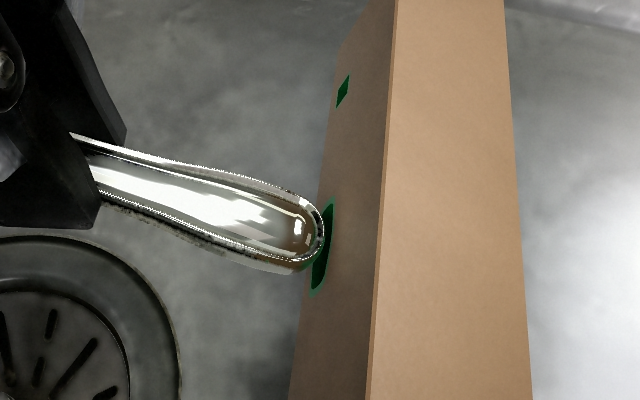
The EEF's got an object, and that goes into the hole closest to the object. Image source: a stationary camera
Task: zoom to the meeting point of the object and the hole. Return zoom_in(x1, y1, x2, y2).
zoom_in(80, 60, 390, 370)
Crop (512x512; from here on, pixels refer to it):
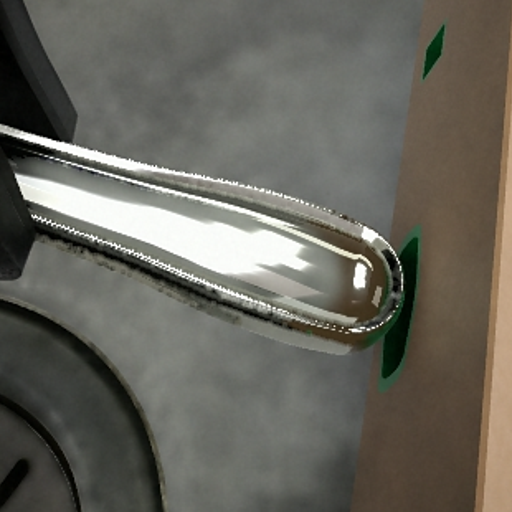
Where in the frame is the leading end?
[398, 303]
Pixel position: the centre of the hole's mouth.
[400, 305]
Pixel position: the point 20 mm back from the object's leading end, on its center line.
[268, 260]
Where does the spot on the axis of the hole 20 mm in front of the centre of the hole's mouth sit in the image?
[269, 264]
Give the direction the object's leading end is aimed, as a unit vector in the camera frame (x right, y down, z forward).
[0.89, 0.32, 0.32]
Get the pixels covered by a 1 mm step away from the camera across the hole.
2.0
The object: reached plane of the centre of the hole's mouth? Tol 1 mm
yes
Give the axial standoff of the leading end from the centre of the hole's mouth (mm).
1
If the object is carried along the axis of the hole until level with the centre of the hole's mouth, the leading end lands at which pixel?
[401, 304]
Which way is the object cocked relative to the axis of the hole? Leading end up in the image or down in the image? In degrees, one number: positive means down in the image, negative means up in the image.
+1
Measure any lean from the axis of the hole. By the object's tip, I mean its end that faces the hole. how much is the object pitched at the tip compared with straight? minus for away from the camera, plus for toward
-3°
